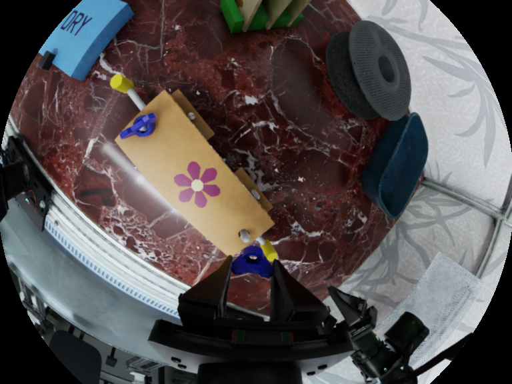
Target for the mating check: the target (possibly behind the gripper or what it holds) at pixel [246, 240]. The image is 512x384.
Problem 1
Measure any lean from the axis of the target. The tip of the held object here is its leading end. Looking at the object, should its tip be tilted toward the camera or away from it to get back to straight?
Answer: toward
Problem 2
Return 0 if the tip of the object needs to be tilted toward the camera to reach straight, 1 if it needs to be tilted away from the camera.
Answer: 0
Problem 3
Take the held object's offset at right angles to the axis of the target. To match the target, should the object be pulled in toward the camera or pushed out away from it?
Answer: Pushed out
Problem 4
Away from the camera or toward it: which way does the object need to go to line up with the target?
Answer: away
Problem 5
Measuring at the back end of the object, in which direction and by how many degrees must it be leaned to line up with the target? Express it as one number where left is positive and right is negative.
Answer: -14.1°
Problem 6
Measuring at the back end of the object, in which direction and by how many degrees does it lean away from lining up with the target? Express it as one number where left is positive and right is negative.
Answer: +14.1°
